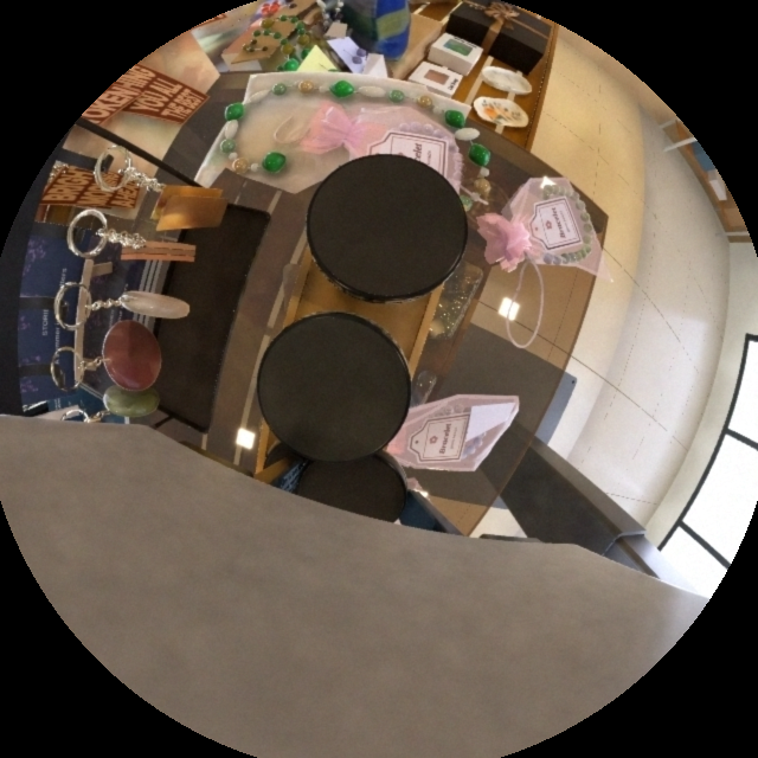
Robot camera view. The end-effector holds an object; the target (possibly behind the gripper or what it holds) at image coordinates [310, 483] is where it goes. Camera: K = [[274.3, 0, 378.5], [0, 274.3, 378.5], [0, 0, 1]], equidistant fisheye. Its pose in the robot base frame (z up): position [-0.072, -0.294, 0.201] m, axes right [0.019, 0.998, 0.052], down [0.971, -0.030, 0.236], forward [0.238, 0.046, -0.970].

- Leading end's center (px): (352, 488)
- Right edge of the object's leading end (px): (405, 497)
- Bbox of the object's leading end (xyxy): [299, 439, 407, 527]
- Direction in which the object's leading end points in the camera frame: [0.01, -0.20, 0.98]
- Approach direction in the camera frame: [-0.05, -0.24, 0.97]
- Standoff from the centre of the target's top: 4.1 mm
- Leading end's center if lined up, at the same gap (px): (309, 487)
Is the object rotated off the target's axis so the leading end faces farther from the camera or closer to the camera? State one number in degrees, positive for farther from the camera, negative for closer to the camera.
1
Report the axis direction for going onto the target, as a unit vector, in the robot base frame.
[0.00, 0.00, -1.00]
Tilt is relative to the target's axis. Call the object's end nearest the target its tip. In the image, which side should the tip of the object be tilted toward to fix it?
Left
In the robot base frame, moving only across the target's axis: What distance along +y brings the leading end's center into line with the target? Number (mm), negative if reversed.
-26.8
